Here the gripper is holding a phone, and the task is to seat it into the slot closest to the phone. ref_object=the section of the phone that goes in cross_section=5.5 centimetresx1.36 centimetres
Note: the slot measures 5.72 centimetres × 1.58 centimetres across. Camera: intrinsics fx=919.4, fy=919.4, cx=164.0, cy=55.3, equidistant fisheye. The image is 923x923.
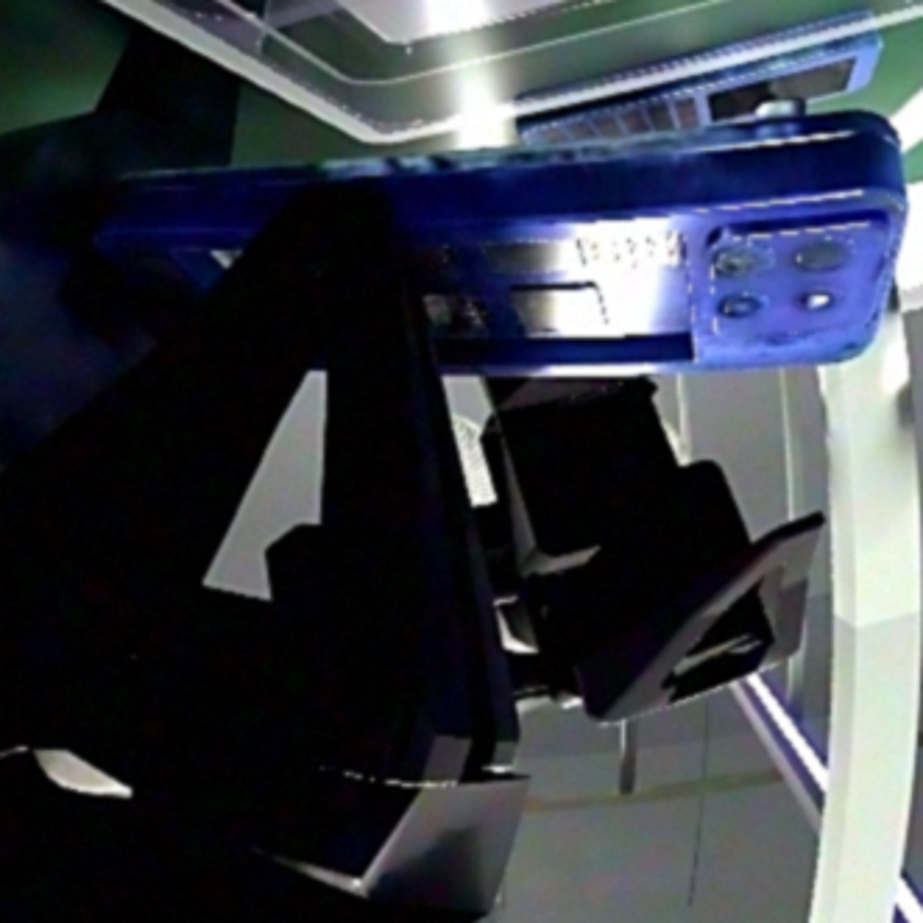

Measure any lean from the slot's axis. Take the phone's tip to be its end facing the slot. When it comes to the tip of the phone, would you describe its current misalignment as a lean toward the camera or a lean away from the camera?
Away

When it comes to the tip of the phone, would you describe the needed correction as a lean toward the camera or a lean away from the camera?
Toward

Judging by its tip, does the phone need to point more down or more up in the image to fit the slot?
down

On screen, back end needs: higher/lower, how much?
Higher, 6°

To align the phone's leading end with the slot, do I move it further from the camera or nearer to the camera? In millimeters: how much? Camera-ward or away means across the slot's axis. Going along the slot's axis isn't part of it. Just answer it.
2.7 mm nearer

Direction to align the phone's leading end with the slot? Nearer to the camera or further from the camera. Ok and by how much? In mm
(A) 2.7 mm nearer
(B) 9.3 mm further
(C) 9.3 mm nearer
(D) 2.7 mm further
A
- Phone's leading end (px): (164, 278)
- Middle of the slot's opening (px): (151, 337)
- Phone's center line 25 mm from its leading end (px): (277, 280)
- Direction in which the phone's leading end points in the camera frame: [-0.82, 0.12, 0.57]
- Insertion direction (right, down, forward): [-0.83, 0.22, 0.51]
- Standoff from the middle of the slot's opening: 2.3 mm
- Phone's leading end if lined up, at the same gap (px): (161, 336)
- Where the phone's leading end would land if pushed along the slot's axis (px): (154, 279)
